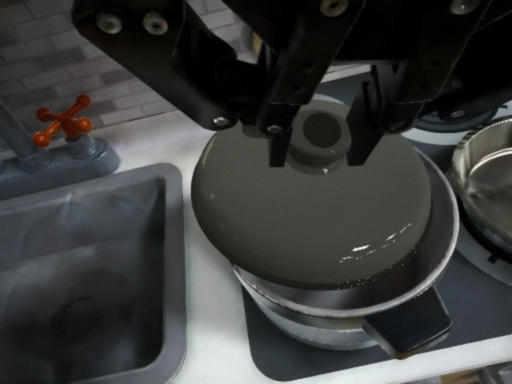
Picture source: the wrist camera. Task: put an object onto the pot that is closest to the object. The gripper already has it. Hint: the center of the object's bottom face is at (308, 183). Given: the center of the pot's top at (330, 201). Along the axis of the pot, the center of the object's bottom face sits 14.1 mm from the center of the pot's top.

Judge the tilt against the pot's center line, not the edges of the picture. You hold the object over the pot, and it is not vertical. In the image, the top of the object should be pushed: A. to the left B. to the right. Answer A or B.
A

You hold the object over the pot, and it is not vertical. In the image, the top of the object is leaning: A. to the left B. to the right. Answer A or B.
B

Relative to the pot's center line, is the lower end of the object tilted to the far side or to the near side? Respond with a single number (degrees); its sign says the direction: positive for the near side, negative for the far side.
3

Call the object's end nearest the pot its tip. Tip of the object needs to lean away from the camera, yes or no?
Yes

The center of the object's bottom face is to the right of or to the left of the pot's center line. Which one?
left

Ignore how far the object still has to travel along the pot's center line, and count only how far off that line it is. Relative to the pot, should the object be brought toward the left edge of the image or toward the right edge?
It should be brought toward the right edge.
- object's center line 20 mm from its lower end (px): (313, 154)
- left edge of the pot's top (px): (219, 207)
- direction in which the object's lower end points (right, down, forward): [0.00, 0.66, 0.75]
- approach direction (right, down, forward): [0.17, 0.62, 0.76]
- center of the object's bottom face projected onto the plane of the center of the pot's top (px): (310, 199)
